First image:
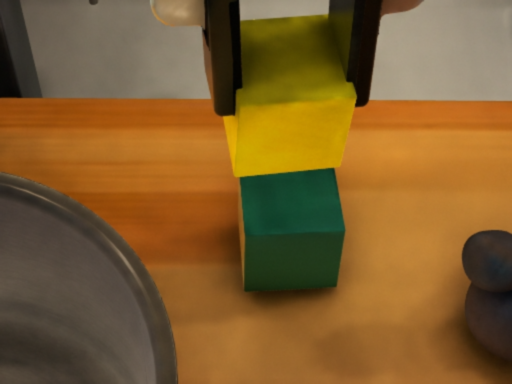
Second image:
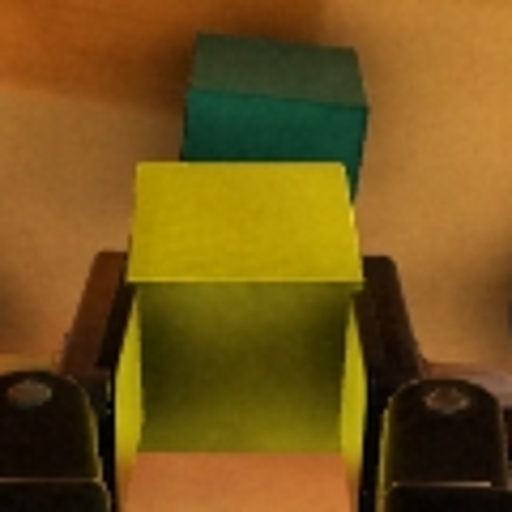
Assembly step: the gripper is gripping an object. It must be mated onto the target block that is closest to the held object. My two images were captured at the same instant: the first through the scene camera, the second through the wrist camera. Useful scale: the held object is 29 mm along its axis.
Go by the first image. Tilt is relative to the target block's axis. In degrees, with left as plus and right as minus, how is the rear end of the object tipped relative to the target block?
-3°
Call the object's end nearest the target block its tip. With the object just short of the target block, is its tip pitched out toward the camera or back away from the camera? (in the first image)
Back away from the camera
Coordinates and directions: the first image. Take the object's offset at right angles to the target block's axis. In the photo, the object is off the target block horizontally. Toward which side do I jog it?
The right side
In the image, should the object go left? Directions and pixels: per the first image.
No
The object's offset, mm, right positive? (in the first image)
-4.6 mm
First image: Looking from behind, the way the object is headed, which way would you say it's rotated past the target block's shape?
Counterclockwise.
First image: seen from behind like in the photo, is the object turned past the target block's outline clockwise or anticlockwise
anticlockwise
